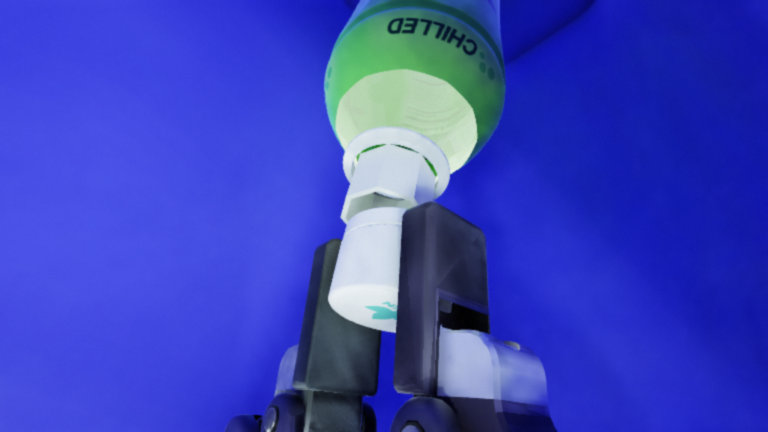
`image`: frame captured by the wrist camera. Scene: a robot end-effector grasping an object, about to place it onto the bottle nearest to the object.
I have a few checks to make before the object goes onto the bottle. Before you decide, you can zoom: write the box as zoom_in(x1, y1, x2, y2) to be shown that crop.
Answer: zoom_in(310, 150, 520, 360)
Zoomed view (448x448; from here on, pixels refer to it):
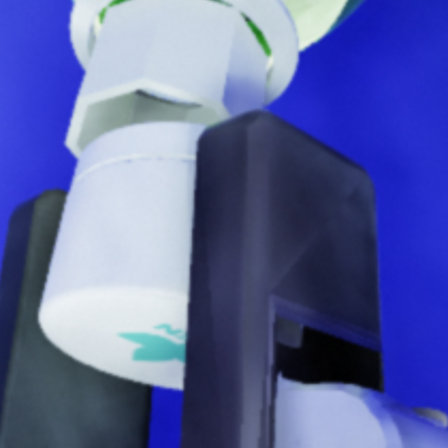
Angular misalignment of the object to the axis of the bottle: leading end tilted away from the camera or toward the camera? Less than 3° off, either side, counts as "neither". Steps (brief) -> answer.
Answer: Leading end at (195, 189)
20 mm back along its center line: (170, 344)
If it were straight, that would be at (168, 335)
The difference has a component of 9.8 px away from the camera
At about 4.16 px/mm, that's 9.8 / 4.16 = 2.4 mm
Its tail end leans asin(2.4 / 20) = 7° that way, so its leading end points toward the camera
=> toward
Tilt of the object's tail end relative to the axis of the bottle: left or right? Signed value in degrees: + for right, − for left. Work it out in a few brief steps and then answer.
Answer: Leading end at (195, 189)
20 mm back along its center line: (170, 344)
If it were straight, that would be at (168, 335)
The difference has a component of 3.8 px right
At about 9.16 px/mm, that's 3.8 / 9.16 = 0.4 mm
Its tail end leans asin(0.4 / 20) = 1° that way, so its leading end points left
=> 1
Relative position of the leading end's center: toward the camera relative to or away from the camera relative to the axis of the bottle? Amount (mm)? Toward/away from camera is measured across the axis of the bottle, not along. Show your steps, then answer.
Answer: Leading end at (195, 189), bottle at (158, 148)
Gap along the axis ≈ 4.1 mm
Pushed straight on, it lands at (200, 163)
Its miss has a component of 6.5 px away from the camera
Scale that way ≈ 4.95 px/mm
Offset = 6.5 / 4.95 = 1.3 mm
=> away, 1.3 mm
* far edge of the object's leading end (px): (181, 241)
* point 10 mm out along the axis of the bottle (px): (143, 212)
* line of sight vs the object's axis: 60°
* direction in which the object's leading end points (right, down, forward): [0.17, -0.82, 0.54]
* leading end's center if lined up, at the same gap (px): (152, 173)
